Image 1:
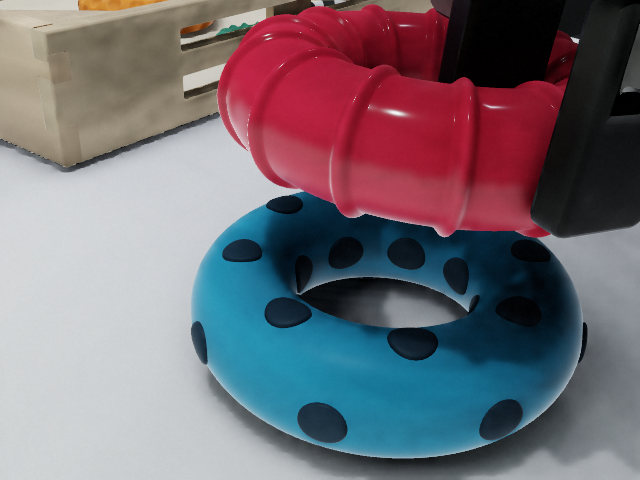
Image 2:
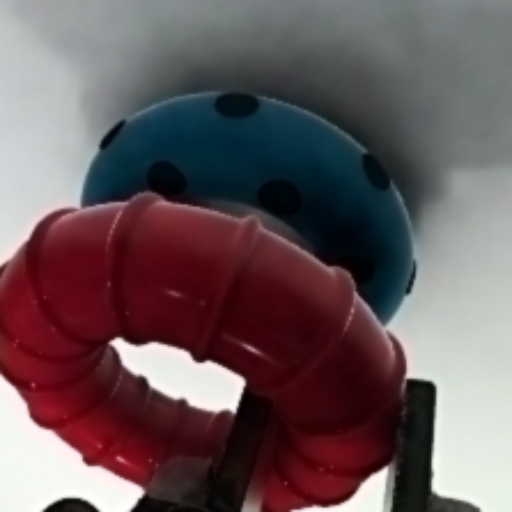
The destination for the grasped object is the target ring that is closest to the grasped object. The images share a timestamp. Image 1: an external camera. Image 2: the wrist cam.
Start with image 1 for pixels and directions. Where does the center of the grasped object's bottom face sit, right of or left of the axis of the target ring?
right
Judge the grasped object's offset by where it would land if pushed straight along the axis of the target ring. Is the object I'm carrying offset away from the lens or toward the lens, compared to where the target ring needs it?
It's offset away from the lens.
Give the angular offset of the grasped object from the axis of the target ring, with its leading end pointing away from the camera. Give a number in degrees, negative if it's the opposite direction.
-3
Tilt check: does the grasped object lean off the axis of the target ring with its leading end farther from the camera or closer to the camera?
closer
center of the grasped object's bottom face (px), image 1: (427, 163)
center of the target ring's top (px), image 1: (388, 247)
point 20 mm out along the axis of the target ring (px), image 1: (395, 173)
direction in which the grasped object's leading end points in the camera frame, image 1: [-0.09, 0.88, 0.46]
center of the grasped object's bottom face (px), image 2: (207, 335)
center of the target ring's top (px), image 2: (226, 286)
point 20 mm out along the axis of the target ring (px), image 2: (205, 345)
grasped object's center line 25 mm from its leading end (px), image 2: (173, 422)
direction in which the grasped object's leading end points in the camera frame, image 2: [0.20, -0.59, 0.78]
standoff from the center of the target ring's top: 22.0 mm
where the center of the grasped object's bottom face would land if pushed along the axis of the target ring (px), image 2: (231, 268)
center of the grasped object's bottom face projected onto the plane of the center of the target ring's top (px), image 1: (418, 245)
